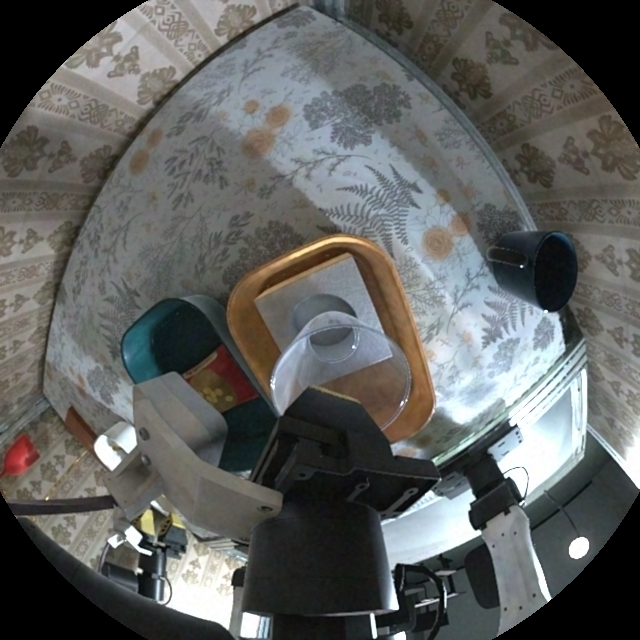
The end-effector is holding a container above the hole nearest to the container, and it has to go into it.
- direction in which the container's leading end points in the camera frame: [-0.01, -0.26, 0.97]
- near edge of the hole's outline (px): [324, 293]
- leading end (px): [332, 337]
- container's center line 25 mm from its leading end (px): [334, 347]
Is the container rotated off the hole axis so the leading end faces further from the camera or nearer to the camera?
further
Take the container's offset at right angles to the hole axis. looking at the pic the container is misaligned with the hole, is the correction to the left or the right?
to the left
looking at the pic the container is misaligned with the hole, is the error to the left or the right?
to the right
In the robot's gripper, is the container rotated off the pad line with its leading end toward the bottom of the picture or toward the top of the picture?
down
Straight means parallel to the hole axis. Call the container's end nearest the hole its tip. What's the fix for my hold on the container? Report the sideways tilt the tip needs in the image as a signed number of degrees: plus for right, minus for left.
3°
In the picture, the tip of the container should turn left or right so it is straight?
right
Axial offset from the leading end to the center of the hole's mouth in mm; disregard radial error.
Can't tell exactly from this far: about 0 to 18 mm. A closer look would help.
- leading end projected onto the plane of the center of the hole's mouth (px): [332, 336]
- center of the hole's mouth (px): [323, 328]
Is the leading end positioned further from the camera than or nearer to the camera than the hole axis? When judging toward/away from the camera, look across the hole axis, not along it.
further
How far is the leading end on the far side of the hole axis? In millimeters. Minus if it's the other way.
7
